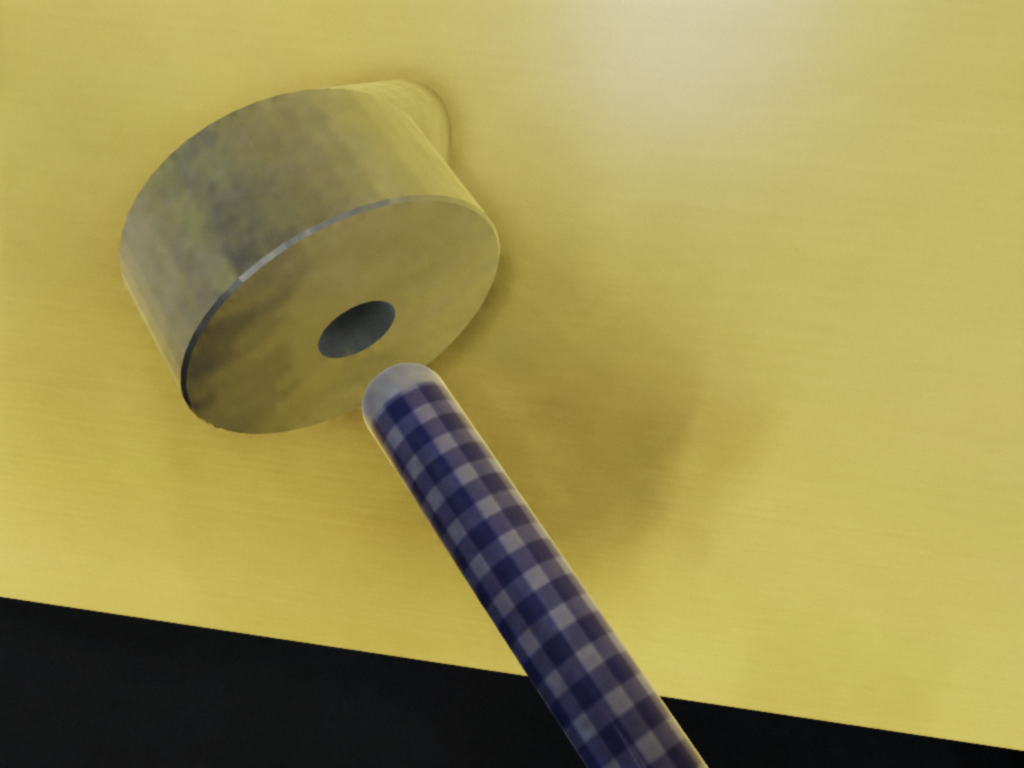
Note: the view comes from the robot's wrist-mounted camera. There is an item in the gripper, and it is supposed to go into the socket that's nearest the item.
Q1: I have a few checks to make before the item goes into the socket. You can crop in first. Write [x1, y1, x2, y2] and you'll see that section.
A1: [210, 230, 610, 630]
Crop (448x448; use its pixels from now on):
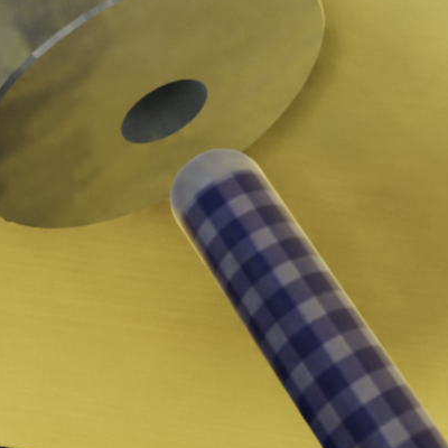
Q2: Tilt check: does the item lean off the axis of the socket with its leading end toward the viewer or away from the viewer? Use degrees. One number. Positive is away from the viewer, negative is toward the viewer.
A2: 9
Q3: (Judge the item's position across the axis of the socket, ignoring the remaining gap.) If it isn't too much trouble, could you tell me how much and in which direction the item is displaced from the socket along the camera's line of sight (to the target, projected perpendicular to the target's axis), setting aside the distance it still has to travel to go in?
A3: 3.6 mm toward the camera
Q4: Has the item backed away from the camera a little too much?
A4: No
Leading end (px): (199, 165)
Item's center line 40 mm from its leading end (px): (349, 397)
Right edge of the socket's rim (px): (206, 87)
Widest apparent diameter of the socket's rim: 97 px
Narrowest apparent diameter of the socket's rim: 47 px
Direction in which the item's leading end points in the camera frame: [-0.53, -0.70, 0.48]
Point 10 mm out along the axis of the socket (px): (197, 162)
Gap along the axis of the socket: 12.2 mm
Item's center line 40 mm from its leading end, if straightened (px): (355, 405)
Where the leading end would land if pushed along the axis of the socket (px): (158, 101)
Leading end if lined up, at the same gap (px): (205, 173)
